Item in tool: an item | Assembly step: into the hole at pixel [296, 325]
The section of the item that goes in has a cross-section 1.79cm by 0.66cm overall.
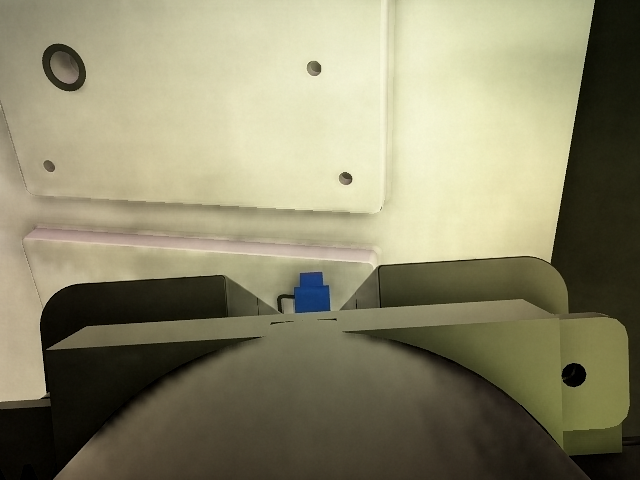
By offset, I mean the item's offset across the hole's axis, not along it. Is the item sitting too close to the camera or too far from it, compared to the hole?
Too close
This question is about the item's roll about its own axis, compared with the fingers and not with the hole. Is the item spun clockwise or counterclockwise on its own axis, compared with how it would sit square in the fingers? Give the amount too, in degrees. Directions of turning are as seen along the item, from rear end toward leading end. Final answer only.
0.5° clockwise
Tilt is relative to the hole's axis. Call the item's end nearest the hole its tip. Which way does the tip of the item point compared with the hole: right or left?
Left
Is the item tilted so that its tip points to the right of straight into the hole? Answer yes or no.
no
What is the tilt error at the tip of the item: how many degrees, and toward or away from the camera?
5.2° away from the camera
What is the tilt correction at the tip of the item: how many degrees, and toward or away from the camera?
5.2° toward the camera
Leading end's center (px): [312, 298]
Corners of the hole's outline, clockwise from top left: [282, 299], [306, 301], [309, 350], [286, 348]
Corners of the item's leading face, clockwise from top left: [299, 272], [322, 271], [324, 322], [303, 323]
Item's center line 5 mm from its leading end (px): [313, 307]
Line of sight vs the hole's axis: 39.7°
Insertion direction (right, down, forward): [0.20, -0.48, 0.85]
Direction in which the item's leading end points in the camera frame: [-0.04, -0.47, 0.88]
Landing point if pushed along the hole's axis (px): [315, 289]
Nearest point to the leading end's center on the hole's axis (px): [292, 334]
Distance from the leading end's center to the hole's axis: 16.0 mm
